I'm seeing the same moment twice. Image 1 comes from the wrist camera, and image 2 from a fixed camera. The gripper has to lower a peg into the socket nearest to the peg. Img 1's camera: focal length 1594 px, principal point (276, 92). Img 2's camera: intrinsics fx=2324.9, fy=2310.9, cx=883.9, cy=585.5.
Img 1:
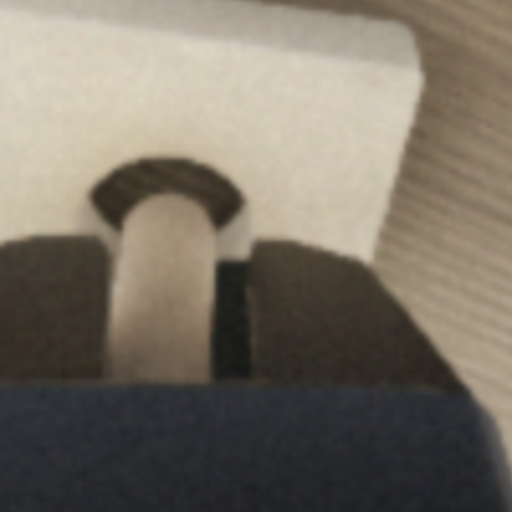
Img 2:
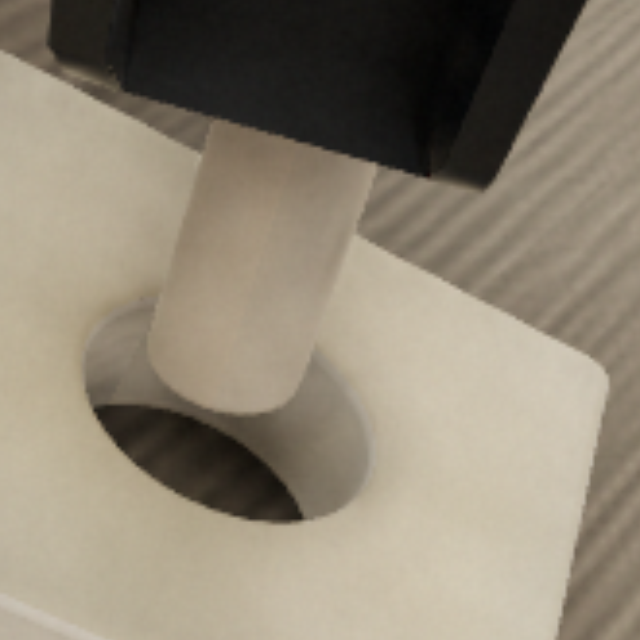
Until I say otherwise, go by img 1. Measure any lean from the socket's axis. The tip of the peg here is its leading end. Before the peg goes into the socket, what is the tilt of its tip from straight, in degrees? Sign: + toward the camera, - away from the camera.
-8°
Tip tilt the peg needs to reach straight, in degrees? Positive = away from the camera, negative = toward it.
-8°
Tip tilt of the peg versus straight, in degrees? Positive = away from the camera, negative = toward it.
+8°
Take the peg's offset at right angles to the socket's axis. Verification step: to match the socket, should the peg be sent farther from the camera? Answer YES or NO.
YES
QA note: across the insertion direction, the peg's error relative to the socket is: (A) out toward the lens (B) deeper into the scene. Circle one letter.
A
